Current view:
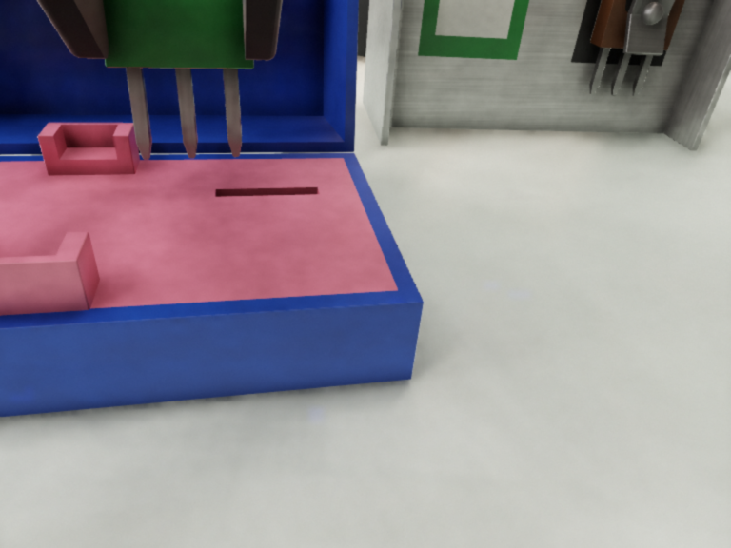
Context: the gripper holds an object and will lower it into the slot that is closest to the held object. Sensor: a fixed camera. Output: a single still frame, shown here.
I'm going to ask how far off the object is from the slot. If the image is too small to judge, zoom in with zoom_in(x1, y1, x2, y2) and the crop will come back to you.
zoom_in(10, 0, 440, 430)
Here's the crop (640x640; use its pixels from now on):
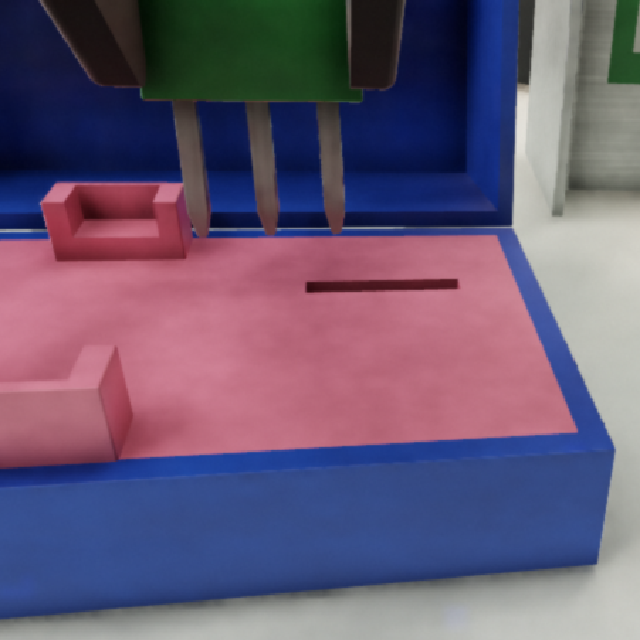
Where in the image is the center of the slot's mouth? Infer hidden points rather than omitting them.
(384, 285)
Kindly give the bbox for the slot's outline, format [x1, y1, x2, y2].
[305, 279, 459, 292]
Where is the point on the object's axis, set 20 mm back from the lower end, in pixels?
(257, 99)
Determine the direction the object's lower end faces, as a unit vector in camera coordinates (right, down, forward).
[-0.02, 0.91, 0.40]
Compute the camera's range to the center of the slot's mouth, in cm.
14.0 cm
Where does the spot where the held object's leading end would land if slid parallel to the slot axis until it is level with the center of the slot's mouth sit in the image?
(276, 281)
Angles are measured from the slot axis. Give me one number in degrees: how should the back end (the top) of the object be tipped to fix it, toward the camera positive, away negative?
+10°
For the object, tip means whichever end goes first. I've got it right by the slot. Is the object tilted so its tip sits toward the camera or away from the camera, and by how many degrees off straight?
Tip toward the camera, 10°
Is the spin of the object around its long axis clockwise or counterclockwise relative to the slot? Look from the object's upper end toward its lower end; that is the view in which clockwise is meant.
counterclockwise
